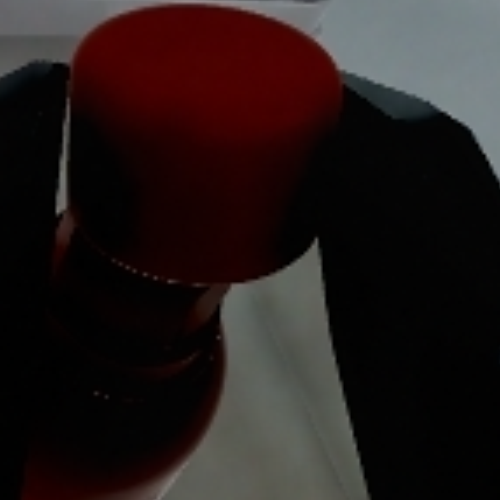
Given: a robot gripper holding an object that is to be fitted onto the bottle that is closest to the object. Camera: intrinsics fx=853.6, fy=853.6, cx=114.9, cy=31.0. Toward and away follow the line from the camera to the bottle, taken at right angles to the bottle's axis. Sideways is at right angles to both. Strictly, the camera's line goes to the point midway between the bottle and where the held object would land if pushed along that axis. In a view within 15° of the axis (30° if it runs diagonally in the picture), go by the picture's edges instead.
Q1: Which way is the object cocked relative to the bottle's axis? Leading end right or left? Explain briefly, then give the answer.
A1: Leading end at [192, 199]
20 mm back along its center line: [207, 52]
If it were straight, that would be at [256, 84]
The difference has a component of 59.3 px left
At about 9.26 px/mm, that's 59.3 / 9.26 = 6.4 mm
Its top leans asin(6.4 / 20) = 19° that way, so its leading end points right
Final answer: Right
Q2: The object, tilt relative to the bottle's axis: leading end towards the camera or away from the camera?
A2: Towards
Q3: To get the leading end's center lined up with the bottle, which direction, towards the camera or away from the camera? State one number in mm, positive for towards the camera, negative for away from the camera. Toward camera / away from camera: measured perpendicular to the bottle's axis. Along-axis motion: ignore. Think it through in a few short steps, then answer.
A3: Leading end at [192, 199], bottle at [166, 209]
Gap along the axis ≈ 9.7 mm
Pushed straight on, it lands at [166, 246]
Its miss has a component of 31.4 px towards the camera
Scale that way ≈ 5.76 px/mm
Offset = 31.4 / 5.76 = 5.5 mm
Final answer: -5.5
